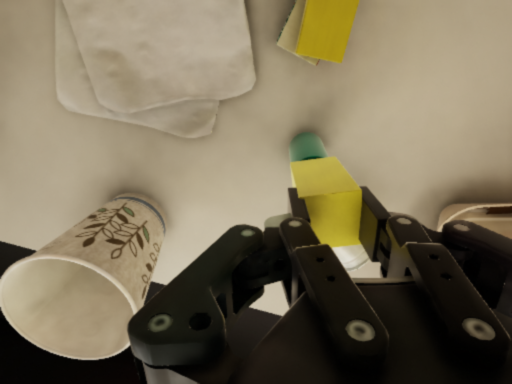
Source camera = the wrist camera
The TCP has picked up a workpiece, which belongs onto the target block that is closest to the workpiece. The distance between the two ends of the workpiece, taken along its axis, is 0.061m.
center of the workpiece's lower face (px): (314, 180)
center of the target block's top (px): (313, 176)
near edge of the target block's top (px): (307, 157)
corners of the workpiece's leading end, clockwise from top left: (289, 162), (335, 155), (338, 198), (294, 203)
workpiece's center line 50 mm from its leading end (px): (328, 212)
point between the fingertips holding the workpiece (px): (324, 204)
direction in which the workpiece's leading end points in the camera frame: [0.03, -0.36, 0.93]
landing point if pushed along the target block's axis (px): (313, 178)
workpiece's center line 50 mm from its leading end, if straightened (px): (325, 219)
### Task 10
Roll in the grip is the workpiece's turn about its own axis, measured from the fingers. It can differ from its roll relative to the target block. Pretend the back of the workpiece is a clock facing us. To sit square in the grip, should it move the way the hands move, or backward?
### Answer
It should move the way the hands move, 7°.
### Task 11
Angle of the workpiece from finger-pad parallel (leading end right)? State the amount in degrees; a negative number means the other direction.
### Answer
1
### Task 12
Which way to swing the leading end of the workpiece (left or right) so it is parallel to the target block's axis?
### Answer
right
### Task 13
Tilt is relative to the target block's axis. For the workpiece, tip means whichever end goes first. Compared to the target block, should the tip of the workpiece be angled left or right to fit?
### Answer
Right.
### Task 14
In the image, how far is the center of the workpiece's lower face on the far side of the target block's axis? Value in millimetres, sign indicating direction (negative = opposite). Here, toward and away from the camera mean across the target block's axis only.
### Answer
1.6
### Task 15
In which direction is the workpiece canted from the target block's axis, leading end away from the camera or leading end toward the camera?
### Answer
away
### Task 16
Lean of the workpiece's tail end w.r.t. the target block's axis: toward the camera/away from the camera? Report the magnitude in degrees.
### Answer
toward, 4°
